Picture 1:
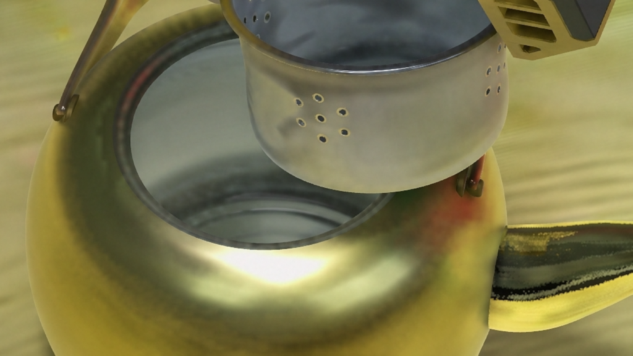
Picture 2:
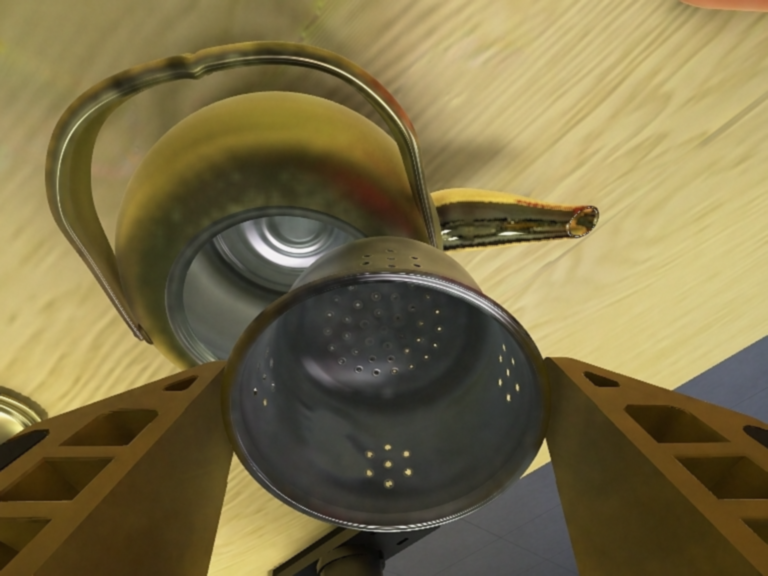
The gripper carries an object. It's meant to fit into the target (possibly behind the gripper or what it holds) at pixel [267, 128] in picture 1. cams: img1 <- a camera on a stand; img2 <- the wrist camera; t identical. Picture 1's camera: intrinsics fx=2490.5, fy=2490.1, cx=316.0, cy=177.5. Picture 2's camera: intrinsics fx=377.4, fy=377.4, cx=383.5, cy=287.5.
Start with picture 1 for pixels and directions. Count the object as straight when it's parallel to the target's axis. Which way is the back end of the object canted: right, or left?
It's canted left.

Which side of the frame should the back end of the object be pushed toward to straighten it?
Right

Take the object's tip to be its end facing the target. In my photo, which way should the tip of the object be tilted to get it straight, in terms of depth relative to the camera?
Away from the camera

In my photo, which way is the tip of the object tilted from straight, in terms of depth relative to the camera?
Toward the camera

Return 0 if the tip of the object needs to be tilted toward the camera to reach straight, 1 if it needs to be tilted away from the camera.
1

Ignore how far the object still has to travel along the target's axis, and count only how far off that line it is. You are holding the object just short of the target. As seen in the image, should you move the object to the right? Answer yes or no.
No

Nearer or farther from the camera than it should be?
nearer

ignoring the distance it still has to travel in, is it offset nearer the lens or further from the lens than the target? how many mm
nearer the lens, 11 mm

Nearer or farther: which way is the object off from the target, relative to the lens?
Nearer
